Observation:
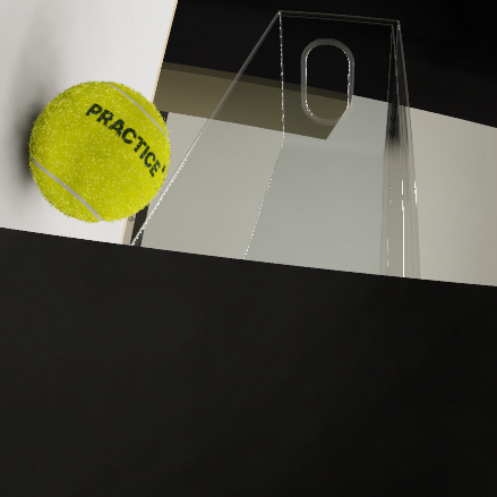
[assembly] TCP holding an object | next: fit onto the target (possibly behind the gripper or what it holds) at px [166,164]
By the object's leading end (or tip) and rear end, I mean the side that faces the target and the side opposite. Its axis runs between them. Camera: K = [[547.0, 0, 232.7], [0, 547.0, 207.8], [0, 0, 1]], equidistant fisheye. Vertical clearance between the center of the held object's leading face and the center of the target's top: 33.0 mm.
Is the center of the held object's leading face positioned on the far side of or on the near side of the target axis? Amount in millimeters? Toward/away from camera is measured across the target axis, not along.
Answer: Can't tell exactly from this view: somewhere between 8.0 mm to the near side and 8.0 mm to the far side. A closer look or another angle would help.
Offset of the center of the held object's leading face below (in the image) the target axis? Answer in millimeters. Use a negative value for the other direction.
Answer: 2.5
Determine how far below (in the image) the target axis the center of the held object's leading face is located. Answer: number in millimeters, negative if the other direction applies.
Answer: 2.5
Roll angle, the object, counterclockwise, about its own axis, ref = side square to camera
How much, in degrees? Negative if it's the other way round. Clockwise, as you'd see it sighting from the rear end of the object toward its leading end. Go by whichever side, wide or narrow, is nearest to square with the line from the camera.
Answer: 33
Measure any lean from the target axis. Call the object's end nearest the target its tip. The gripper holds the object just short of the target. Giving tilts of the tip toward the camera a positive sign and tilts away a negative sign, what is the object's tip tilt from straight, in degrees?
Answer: -13°
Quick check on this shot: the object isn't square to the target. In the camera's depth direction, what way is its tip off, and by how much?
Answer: Away from the camera, 13°
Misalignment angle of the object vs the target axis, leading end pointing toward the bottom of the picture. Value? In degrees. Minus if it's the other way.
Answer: 6
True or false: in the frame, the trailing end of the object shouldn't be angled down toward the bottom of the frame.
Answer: False
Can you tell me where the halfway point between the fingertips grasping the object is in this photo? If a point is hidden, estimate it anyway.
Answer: (339, 405)
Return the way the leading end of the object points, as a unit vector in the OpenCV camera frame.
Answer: [-0.97, -0.09, 0.23]
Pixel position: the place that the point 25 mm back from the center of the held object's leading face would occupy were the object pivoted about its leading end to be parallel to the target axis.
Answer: (290, 191)
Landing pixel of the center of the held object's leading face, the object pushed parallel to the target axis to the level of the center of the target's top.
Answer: (166, 169)
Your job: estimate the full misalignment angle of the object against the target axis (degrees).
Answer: 14
